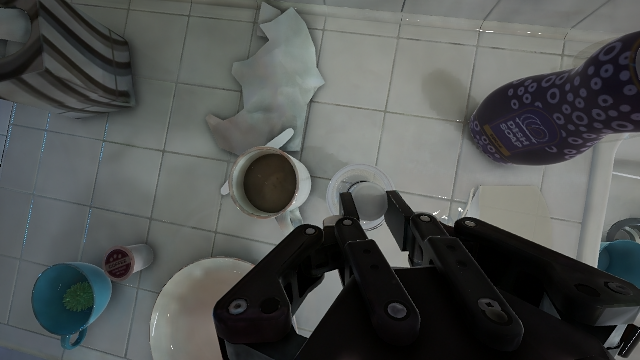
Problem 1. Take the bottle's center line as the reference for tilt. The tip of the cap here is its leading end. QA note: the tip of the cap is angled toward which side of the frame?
Left

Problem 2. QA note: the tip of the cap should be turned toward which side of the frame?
Right

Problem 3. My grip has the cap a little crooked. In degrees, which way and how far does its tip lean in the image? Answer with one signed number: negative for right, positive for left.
8.0°

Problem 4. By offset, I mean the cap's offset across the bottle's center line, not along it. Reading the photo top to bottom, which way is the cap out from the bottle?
Toward the bottom

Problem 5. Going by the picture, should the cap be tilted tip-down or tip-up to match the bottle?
tip-up

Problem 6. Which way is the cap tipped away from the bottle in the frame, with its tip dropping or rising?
dropping
